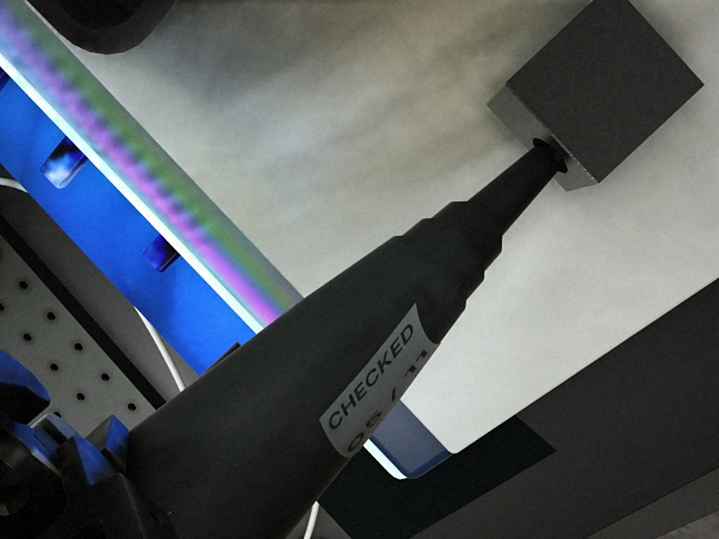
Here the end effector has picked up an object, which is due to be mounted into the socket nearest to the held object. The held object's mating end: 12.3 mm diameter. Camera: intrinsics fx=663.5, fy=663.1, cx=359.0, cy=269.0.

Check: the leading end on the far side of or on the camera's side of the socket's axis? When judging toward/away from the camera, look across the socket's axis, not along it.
far side
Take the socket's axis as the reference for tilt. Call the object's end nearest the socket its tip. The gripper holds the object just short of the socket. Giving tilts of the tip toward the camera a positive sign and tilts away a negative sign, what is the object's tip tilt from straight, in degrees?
-12°
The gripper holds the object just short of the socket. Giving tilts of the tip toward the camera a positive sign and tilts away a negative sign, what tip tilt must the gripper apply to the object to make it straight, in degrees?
+12°
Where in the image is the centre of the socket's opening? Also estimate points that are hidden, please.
(550, 155)
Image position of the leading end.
(544, 160)
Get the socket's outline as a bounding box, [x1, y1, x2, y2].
[532, 137, 567, 173]
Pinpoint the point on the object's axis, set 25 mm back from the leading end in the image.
(485, 217)
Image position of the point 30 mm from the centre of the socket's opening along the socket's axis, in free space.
(472, 227)
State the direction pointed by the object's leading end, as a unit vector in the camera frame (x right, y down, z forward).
[0.72, -0.67, 0.19]
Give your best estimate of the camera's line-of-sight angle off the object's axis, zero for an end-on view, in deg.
62
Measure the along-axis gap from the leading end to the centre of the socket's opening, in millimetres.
1
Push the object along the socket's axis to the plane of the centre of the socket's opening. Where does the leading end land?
(548, 156)
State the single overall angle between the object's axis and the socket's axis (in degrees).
12
